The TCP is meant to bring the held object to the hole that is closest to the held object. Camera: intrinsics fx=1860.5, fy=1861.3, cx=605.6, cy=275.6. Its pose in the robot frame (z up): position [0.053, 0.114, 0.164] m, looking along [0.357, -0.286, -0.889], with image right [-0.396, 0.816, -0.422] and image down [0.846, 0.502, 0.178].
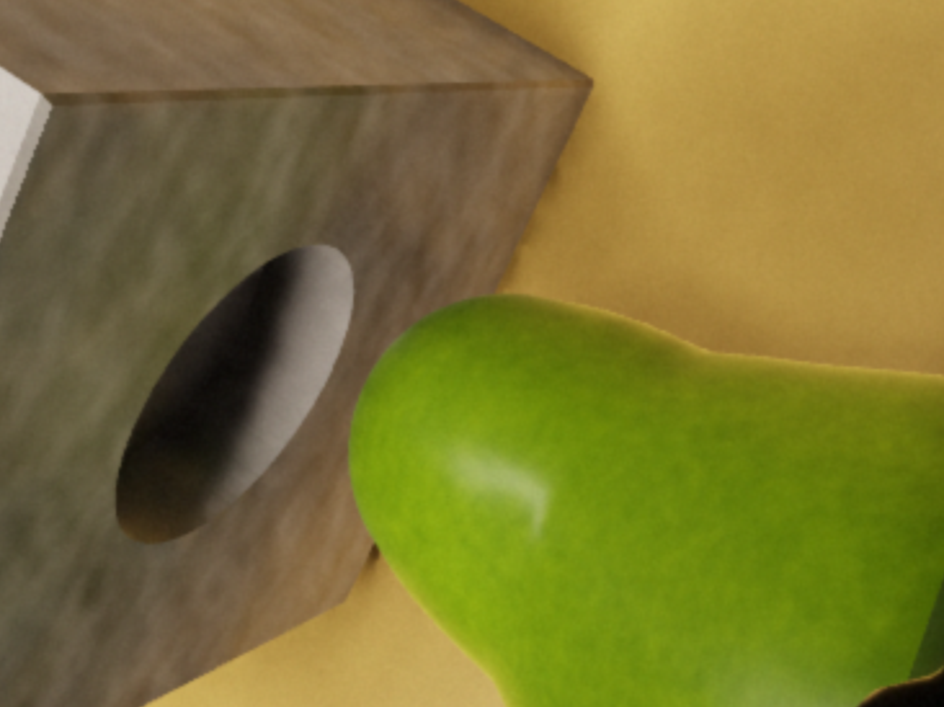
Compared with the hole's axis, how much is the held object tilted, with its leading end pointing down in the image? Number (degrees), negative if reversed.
-1
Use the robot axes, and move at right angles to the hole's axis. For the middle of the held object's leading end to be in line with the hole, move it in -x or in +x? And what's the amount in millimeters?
+x, 9.8 mm
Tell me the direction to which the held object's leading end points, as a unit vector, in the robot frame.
[0.00, -1.00, -0.02]
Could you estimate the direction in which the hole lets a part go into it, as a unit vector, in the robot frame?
[0.00, -1.00, 0.00]
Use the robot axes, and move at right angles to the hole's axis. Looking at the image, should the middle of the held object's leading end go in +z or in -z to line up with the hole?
+z
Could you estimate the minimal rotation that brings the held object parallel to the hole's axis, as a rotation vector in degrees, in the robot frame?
[-1, 0, 0]
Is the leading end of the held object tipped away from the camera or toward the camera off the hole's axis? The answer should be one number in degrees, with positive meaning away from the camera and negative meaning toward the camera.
1
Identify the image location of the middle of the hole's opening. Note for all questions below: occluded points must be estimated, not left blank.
(241, 395)
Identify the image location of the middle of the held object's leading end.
(390, 371)
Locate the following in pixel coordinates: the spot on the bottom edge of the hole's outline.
(138, 543)
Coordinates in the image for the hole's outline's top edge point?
(341, 252)
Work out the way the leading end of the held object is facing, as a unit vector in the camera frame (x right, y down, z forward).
[-0.81, -0.51, 0.30]
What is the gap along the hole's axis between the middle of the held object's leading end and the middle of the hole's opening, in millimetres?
12.5 mm
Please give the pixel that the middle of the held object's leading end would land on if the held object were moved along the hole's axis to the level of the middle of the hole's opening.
(294, 308)
